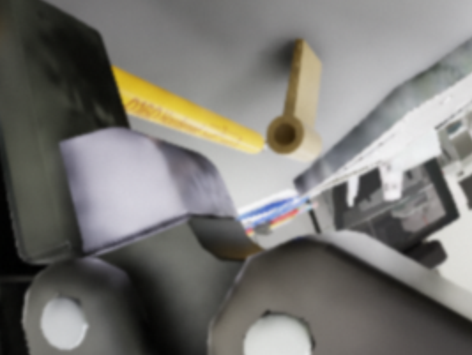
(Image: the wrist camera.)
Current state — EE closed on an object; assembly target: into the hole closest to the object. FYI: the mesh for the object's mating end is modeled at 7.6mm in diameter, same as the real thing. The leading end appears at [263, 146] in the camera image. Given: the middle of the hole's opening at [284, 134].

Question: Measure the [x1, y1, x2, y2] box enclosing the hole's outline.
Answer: [273, 123, 295, 145]
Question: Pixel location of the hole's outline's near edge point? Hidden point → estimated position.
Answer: [294, 138]
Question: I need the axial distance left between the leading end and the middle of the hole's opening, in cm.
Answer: 0.83 cm
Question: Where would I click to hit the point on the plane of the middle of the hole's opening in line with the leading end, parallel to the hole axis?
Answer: [269, 148]
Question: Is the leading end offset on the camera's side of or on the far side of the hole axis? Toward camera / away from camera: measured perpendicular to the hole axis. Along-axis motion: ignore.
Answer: Far side
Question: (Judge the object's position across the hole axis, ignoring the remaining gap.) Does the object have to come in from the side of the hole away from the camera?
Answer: Yes
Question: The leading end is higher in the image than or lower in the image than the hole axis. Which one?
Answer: Lower
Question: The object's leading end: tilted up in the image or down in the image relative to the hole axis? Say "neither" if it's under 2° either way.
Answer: neither
